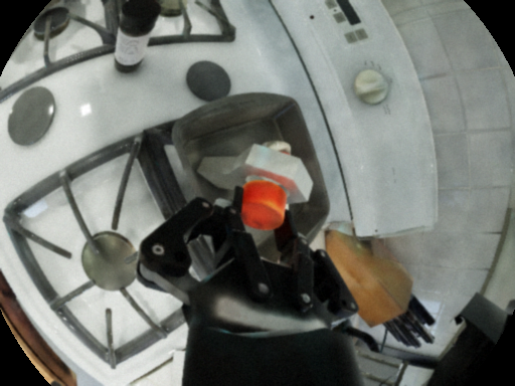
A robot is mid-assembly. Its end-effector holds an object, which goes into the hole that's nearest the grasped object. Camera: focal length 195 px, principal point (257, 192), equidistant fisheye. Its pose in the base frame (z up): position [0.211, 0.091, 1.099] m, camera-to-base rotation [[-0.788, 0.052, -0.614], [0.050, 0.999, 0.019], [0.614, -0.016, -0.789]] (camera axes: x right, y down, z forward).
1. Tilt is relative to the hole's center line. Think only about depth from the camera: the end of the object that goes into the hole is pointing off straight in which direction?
Away from the camera

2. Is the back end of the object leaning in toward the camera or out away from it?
toward

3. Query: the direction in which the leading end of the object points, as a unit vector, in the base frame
[-0.58, -0.73, -0.35]

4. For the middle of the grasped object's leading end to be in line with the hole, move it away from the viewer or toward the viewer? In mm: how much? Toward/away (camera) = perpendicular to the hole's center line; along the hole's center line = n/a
Can't tell exactly from this view: probably between 4.0 mm toward and 8.0 mm away. A closer look or another angle would help.

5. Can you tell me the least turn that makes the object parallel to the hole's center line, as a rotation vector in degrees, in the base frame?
[-18, 11, 7]

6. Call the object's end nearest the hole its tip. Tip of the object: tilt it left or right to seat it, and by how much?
Right by 6.4°
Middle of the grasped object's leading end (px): (263, 195)
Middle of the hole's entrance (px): (267, 187)
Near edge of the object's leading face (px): (268, 180)
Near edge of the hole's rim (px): (270, 179)
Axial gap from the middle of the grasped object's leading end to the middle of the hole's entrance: 9.0 mm
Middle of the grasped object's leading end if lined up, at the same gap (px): (264, 196)
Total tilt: 21.8°
